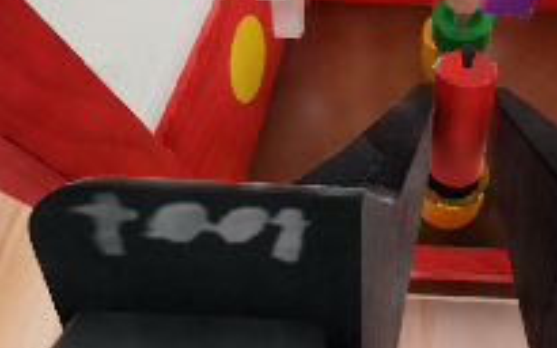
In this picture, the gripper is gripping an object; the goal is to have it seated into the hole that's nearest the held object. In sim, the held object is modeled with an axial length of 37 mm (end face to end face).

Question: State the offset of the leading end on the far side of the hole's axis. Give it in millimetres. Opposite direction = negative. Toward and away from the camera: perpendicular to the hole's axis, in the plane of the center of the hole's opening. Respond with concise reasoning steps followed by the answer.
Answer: Leading end at (454, 167), hole at (452, 170)
Gap along the axis ≈ 4.2 mm
Pushed straight in, it lands at (453, 173)
Its miss has a component of 3.0 px closer to the camera
Scale that way ≈ 3.58 px/mm
Offset = 3.0 / 3.58 = 0.8 mm
=> -0.8

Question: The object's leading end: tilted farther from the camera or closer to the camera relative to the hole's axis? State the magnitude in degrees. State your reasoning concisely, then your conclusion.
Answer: Leading end at (454, 167)
30 mm back along its center line: (465, 72)
If it were straight, that would be at (465, 108)
The difference has a component of 39.5 px farther from the camera
At about 3.91 px/mm, that's 39.5 / 3.91 = 10.1 mm
Its tail end leans asin(10.1 / 30) = 20° that way, so its leading end points closer to the camera
=> Closer, 20 degrees
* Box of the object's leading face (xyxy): [427, 147, 481, 188]
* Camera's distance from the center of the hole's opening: 12.8 cm
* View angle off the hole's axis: 23 degrees
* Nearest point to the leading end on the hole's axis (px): (453, 163)
